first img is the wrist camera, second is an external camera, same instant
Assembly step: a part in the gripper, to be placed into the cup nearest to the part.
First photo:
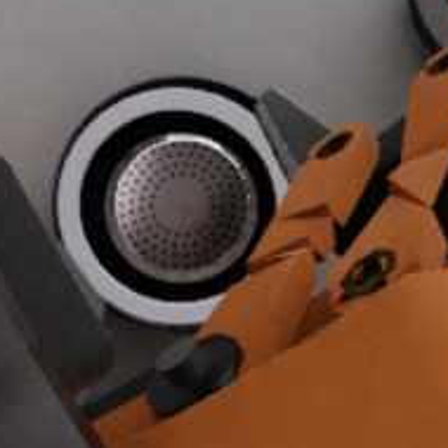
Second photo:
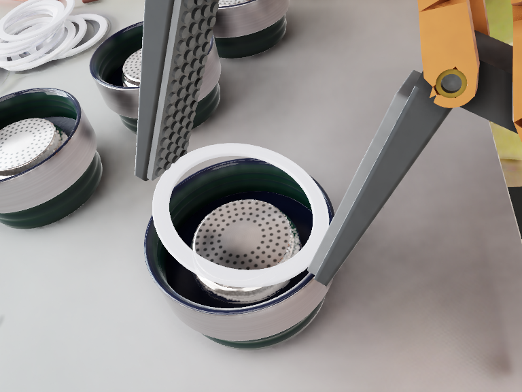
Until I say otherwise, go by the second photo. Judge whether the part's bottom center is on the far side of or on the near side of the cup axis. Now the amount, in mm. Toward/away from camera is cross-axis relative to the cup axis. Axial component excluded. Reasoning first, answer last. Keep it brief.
Bottom at (242, 209), cup at (237, 225)
Gap along the axis ≈ 9.9 mm
Pushed straight in, it lands at (247, 227)
Its miss has a component of 4.1 px to the near side
Scale that way ≈ 2.22 px/mm
Offset = 4.1 / 2.22 = 1.8 mm
So: near side, 1.8 mm

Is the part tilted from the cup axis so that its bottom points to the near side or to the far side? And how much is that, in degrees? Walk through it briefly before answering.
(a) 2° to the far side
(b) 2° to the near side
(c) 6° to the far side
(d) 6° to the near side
Bottom at (242, 209)
10 mm back along its center line: (246, 190)
If it were straight, that would be at (236, 189)
The difference has a component of 2.4 px to the near side
At about 2.29 px/mm, that's 2.4 / 2.29 = 1.0 mm
Its tail end leans asin(1.0 / 10) = 6° that way, so its bottom points to the far side
So: c

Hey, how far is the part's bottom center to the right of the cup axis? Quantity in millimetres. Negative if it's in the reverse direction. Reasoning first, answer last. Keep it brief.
Bottom at (242, 209), cup at (237, 225)
Gap along the axis ≈ 9.9 mm
Pushed straight in, it lands at (247, 227)
Its miss has a component of 8.6 px right
Scale that way ≈ 2.86 px/mm
Offset = 8.6 / 2.86 = 3.0 mm
So: 3.0

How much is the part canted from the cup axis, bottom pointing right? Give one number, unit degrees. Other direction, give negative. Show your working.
Bottom at (242, 209)
10 mm back along its center line: (246, 190)
If it were straight, that would be at (236, 189)
The difference has a component of 9.2 px right
At about 3.14 px/mm, that's 9.2 / 3.14 = 2.9 mm
Its tail end leans asin(2.9 / 10) = 17° that way, so its bottom points left
So: -17
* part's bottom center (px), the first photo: (176, 208)
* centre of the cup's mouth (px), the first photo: (184, 201)
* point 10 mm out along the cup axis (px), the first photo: (186, 198)
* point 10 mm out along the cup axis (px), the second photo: (232, 207)
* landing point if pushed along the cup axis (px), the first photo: (174, 211)

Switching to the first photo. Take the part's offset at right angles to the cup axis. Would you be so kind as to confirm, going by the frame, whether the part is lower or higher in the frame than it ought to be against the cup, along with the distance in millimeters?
Lower, 2.6 mm

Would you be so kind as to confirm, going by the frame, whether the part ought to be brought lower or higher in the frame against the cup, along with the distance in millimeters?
Higher, 2.6 mm
